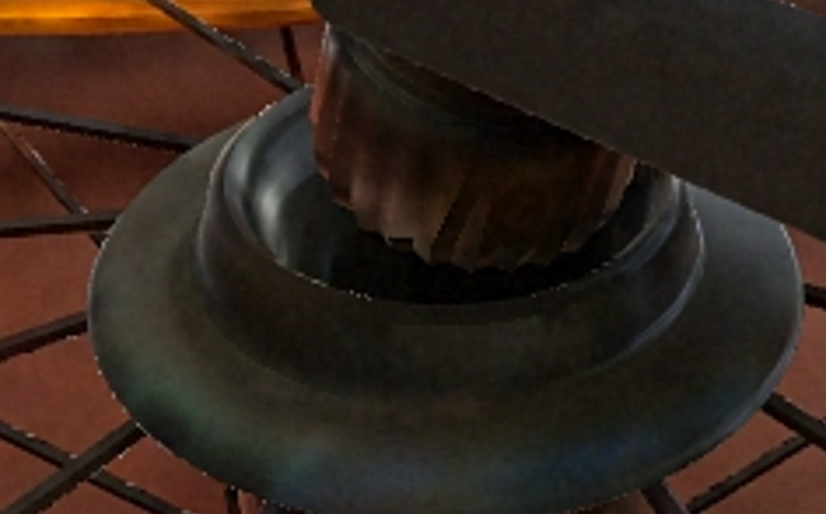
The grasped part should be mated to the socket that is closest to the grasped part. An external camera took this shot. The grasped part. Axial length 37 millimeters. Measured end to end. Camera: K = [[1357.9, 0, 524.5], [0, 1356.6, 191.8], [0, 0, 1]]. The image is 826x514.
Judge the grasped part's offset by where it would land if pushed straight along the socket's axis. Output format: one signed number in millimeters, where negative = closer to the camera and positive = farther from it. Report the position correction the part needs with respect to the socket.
6.6
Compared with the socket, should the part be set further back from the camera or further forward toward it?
Further back
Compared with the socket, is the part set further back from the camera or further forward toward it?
Further forward
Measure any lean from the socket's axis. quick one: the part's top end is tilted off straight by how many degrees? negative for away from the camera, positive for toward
+10°
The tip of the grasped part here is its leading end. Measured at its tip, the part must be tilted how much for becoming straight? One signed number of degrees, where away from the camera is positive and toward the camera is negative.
-10°
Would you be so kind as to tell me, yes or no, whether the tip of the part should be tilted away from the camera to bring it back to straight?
No
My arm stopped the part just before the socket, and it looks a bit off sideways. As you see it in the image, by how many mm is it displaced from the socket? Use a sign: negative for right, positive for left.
-1.3 mm
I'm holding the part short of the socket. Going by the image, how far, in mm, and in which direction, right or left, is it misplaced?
1.3 mm, right
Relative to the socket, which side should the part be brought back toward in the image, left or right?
Left
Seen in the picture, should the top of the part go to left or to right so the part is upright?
left
